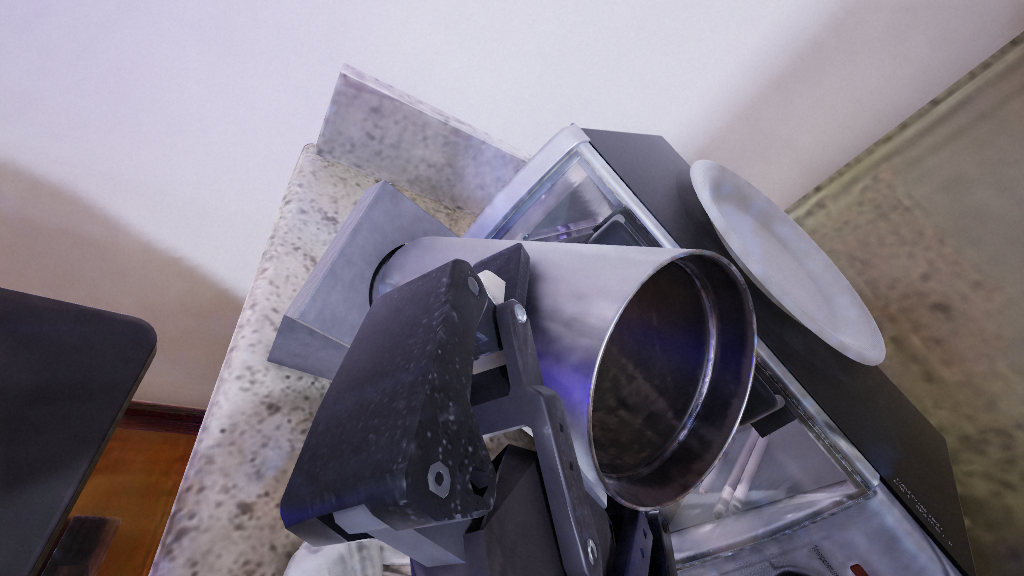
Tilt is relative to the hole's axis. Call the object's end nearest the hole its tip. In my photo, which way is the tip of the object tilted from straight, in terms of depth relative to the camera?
Away from the camera
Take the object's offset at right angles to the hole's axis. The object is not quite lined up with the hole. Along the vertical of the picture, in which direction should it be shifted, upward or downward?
Downward
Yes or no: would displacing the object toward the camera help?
Yes
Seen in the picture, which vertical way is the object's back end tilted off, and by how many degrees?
Down, 8°
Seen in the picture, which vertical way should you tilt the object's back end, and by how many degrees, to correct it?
Up, 8°
